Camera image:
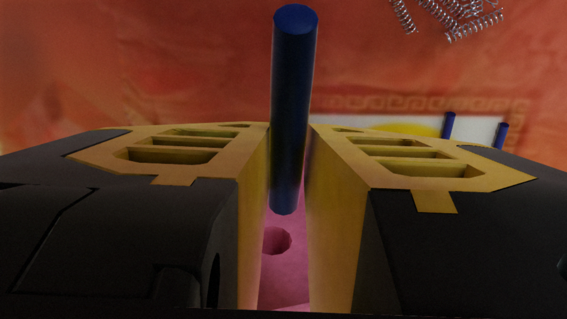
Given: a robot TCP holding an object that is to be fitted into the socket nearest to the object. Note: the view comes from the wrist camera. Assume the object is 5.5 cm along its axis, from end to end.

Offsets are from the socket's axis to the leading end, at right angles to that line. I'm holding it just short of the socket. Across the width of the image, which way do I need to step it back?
To the left.
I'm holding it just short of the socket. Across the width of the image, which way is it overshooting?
To the right.
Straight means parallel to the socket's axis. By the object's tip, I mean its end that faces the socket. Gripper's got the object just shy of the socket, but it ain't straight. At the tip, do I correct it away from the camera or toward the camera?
Toward
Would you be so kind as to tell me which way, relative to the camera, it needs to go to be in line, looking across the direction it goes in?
Away from the camera
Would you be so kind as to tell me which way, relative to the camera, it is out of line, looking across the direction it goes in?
Toward the camera
